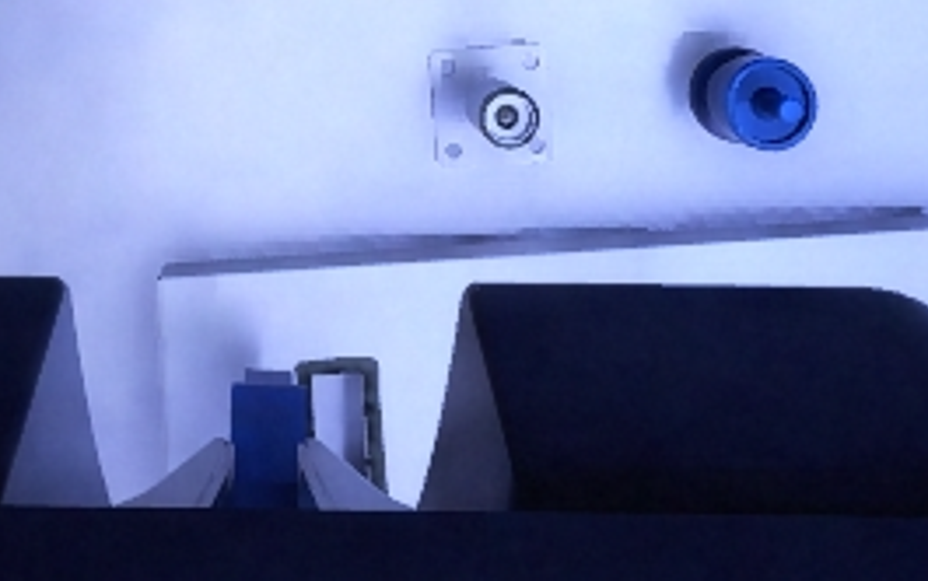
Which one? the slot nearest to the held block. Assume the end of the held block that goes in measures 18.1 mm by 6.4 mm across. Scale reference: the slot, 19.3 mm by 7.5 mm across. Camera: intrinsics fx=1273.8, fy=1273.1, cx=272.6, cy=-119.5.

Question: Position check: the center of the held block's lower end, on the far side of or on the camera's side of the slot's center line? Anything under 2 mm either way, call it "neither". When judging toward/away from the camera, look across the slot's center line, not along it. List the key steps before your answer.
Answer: Leading end at (266,439), slot at (341,443)
Gap along the axis ≈ 12.0 mm
Pushed straight in, it lands at (267,407)
Its miss has a component of 38.5 px towards the camera
Scale that way ≈ 7.24 px/mm
Offset = 38.5 / 7.24 = 5.3 mm
So: camera's side

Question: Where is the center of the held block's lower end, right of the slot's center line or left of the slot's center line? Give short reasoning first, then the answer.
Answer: Leading end at (266,439), slot at (341,443)
Gap along the axis ≈ 12.0 mm
Pushed straight in, it lands at (267,407)
Its miss has a component of 72.6 px left
Scale that way ≈ 7.08 px/mm
Offset = 72.6 / 7.08 = 10.3 mm
So: left

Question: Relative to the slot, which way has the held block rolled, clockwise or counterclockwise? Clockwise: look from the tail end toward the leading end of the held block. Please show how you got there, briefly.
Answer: Across its leading end, its midline runs from (242,438) to (290,440)
Matched to the slot, that would run from (242,441) to (290,437)
So it's rolled about 6° clockwise
So: clockwise

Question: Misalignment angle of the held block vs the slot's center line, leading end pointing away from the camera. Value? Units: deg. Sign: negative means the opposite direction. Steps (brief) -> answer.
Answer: Leading end at (266,439)
20 mm back along its center line: (265,504)
If it were straight, that would be at (263,504)
The difference has a component of 0.0 px towards the camera
At about 8.82 px/mm, that's 0.0 / 8.82 = 0.0 mm
Its tail end leans asin(0.0 / 20) = 0° that way
So: 0
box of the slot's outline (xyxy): [310, 371, 372, 514]
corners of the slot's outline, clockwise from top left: (310,375), (363,371), (372,511), (319,514)
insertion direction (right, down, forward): [0.01, 0.06, 1.00]
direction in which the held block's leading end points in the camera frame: [0.00, 0.06, 1.00]
